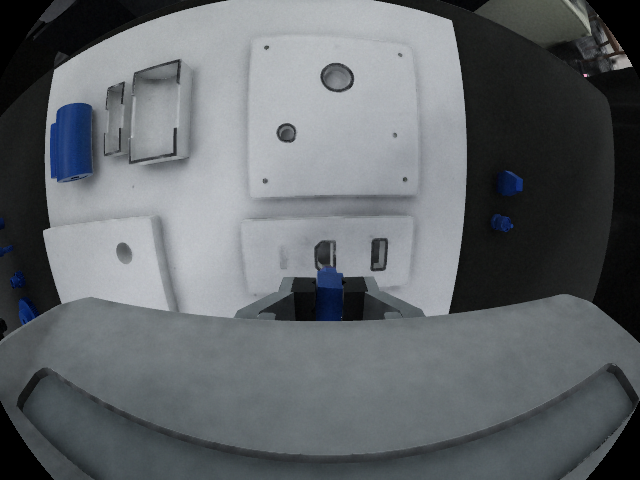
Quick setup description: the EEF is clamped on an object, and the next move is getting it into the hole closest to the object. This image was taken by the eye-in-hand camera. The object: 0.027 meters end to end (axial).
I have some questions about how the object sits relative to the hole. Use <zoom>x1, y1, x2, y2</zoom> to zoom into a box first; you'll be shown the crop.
<zoom>270, 230, 370, 330</zoom>
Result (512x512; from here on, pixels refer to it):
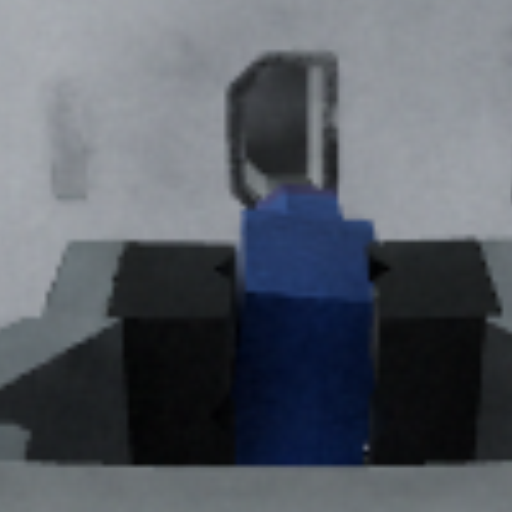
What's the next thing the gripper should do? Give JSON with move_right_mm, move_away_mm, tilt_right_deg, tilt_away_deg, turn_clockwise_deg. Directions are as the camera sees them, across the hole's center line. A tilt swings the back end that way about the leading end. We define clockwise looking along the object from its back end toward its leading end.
{"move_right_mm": 4.0, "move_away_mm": -1.1, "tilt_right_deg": 2, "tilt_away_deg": -1, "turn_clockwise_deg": 0}
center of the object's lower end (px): (285, 262)
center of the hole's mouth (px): (283, 138)
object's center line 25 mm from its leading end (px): (309, 390)
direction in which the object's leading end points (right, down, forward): [-0.06, -0.29, 0.96]
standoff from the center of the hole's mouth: 34 mm
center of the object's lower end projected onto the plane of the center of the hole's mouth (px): (256, 155)
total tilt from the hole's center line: 3°
